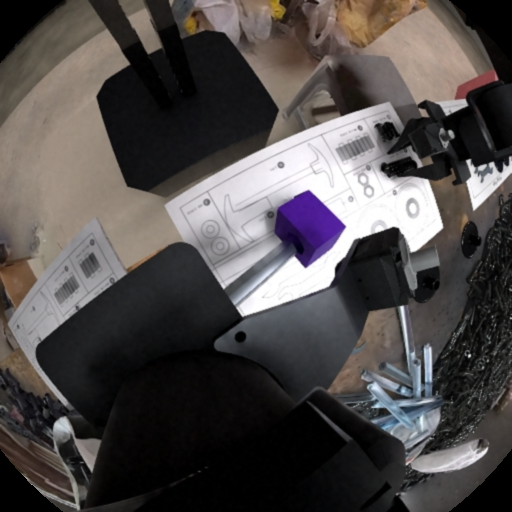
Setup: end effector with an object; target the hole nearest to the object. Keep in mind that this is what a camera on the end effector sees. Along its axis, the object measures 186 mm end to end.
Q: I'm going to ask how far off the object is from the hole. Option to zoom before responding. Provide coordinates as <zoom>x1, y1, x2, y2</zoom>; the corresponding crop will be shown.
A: <zoom>200, 200, 310, 310</zoom>
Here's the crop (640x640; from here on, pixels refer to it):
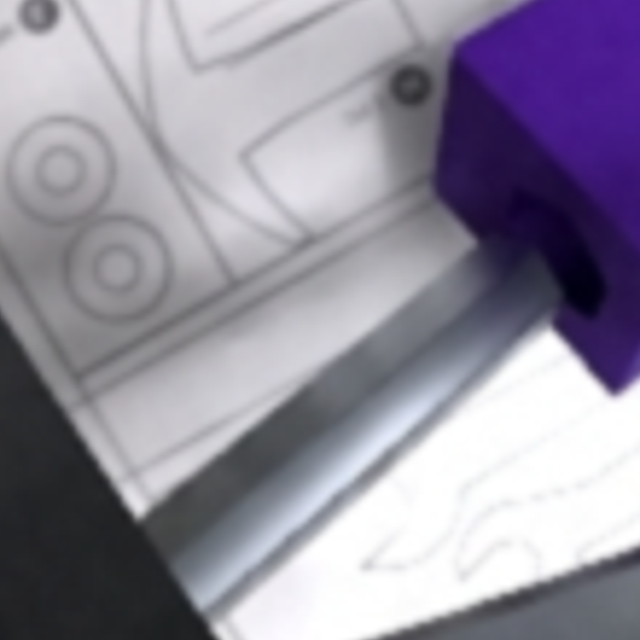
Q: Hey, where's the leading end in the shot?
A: [520, 280]
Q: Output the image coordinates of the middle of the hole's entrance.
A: [555, 253]
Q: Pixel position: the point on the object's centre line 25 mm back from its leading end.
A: [419, 366]
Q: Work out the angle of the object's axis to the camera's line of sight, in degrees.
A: 52.8
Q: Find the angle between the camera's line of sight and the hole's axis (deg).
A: 65.4
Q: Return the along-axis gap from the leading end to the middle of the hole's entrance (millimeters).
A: 4.6
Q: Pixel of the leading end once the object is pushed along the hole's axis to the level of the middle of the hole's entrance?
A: [541, 265]
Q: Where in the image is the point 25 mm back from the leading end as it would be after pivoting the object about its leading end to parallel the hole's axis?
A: [397, 364]
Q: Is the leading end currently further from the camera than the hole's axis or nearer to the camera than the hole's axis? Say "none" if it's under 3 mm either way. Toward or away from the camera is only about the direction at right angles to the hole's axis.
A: Further
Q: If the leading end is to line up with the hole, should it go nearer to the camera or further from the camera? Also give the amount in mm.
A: 7.0 mm nearer
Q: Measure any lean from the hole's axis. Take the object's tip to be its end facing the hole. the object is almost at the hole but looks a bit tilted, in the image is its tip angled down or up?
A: its tip is angled up.
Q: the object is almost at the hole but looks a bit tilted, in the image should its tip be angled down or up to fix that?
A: its tip should be angled down.
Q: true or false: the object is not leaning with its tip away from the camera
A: false
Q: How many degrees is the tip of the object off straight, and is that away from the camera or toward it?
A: 14.7°, away from the camera
